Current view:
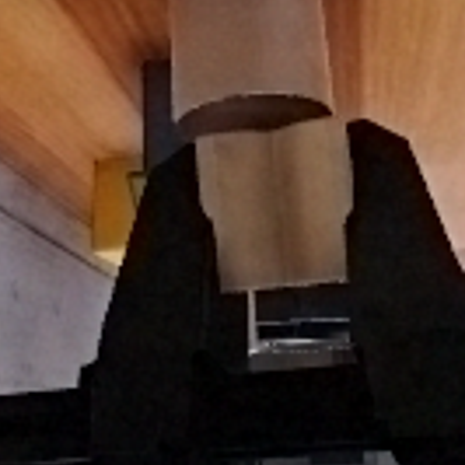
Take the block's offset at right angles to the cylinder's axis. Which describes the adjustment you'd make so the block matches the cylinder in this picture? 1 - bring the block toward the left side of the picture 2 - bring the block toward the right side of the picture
1

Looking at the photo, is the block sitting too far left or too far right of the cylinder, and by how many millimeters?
Too far right, 4.0 mm

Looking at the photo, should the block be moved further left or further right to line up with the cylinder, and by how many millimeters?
Further left, 4.0 mm

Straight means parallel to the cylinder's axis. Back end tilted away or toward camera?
away

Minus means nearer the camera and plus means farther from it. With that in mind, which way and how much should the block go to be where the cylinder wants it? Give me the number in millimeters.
+4.1 mm

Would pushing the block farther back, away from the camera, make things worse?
No

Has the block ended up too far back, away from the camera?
No
